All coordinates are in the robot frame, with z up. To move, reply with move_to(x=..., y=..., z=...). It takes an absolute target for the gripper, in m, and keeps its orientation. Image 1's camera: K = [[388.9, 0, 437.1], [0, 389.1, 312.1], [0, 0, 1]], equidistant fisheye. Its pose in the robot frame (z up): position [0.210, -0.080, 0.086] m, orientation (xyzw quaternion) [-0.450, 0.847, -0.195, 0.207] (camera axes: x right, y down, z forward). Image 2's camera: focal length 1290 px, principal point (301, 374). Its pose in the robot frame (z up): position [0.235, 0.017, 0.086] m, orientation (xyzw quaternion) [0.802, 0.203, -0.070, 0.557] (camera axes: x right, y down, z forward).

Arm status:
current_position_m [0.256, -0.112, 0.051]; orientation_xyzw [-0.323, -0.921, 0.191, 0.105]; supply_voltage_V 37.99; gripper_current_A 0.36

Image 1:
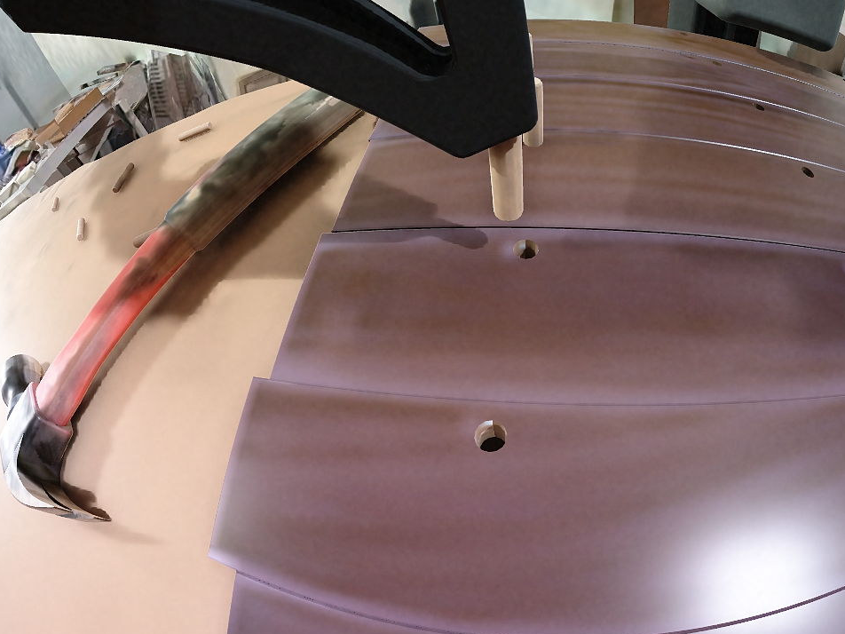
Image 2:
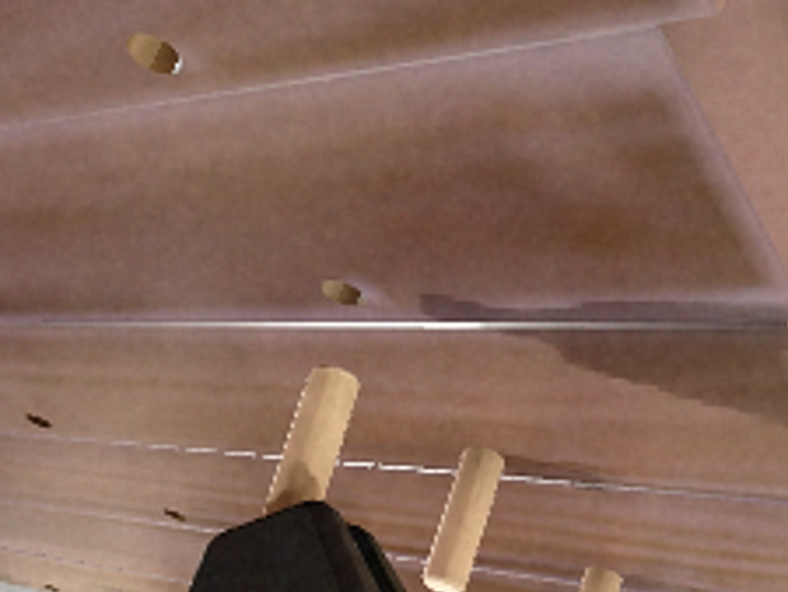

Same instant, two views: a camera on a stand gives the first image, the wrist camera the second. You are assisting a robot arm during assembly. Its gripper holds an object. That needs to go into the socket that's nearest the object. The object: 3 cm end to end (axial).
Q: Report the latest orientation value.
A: [-0.323, -0.921, 0.191, 0.105]
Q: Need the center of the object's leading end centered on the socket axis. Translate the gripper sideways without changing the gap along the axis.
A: move_to(x=0.254, y=-0.115, z=0.051)
